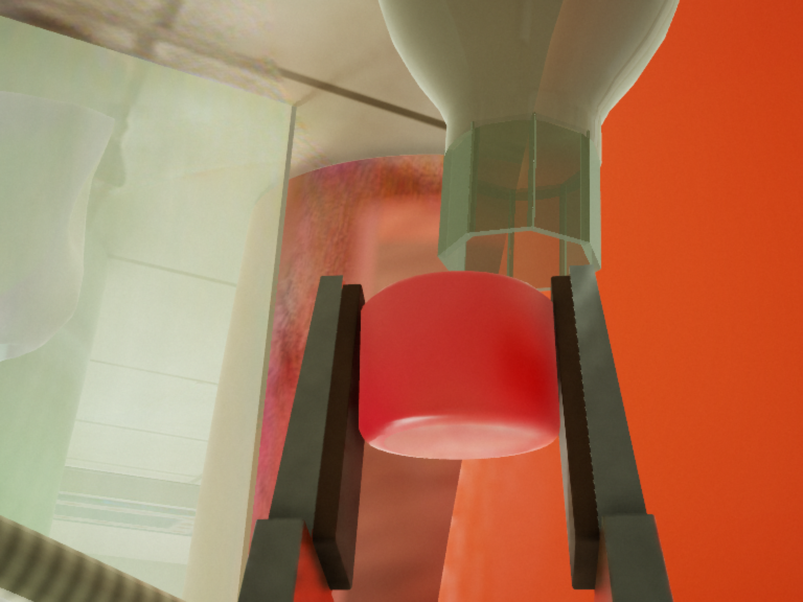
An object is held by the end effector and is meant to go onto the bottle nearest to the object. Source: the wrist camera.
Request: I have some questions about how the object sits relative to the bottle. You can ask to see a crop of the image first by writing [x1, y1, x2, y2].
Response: [250, 110, 700, 560]
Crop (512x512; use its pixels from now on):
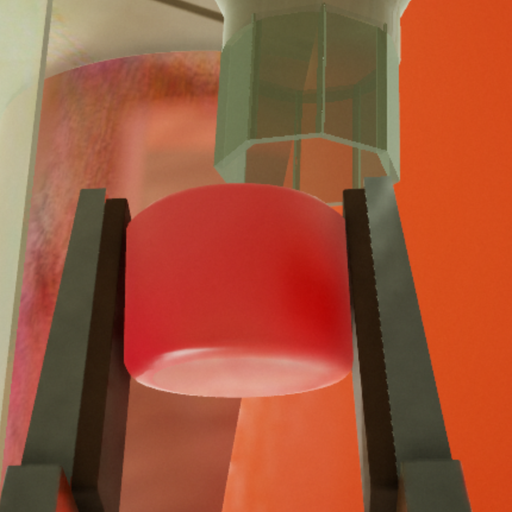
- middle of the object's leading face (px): [236, 221]
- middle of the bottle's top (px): [306, 174]
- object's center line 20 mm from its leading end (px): [238, 357]
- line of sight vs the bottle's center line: 65°
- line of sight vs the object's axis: 69°
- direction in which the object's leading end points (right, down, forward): [0.01, -0.93, 0.37]
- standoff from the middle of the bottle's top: 6 mm
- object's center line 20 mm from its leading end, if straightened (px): [228, 357]
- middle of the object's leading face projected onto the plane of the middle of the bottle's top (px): [238, 185]

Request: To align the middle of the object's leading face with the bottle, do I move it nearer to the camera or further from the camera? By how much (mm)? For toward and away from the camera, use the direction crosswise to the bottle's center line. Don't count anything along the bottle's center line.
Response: nearer, 5 mm

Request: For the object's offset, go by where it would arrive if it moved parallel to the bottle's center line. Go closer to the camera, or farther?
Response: Closer.

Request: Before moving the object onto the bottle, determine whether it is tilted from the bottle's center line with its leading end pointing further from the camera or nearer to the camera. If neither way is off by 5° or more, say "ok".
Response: ok

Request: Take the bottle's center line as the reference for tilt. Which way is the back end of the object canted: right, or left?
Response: It's canted right.
